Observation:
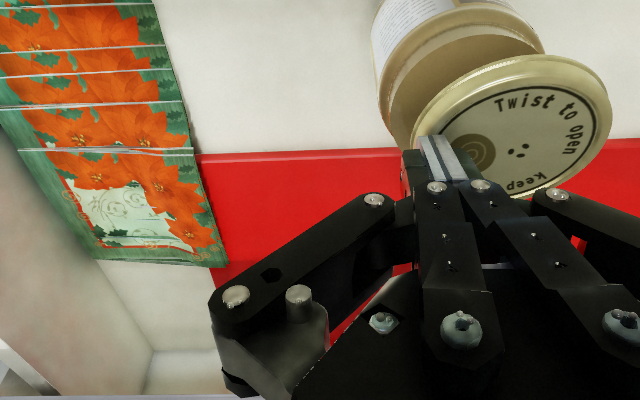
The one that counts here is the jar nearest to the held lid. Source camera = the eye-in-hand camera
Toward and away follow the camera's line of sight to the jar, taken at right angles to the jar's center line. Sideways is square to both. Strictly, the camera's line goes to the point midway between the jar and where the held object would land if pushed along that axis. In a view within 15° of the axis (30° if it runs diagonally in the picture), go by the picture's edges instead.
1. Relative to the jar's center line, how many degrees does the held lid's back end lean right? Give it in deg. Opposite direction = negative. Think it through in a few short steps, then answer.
Leading end at (503, 134)
10 mm back along its center line: (509, 153)
If it were straight, that would be at (510, 149)
The difference has a component of 2.2 px left
At about 2.87 px/mm, that's 2.2 / 2.87 = 0.8 mm
Its back end leans asin(0.8 / 10) = 5° that way, so its leading end points right
Final answer: -5
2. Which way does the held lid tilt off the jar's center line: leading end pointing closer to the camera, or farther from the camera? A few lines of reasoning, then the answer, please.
If it were straight, the held lid would be seen about 40° from end-on
It's seen about 48° from end-on
Its back end leans 48 - 40 = 8° farther from the camera, so its leading end points closer to the camera
Final answer: Closer
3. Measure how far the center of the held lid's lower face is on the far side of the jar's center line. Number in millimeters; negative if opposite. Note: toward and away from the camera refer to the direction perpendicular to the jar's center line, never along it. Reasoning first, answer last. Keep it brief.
Leading end at (503, 134), jar at (469, 112)
Gap along the axis ≈ 15.4 mm
Pushed straight on, it lands at (492, 114)
Its miss has a component of 12.0 px farther from the camera
Scale that way ≈ 1.92 px/mm
Offset = 12.0 / 1.92 = 6.2 mm
Final answer: 6.2
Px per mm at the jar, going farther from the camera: 1.9
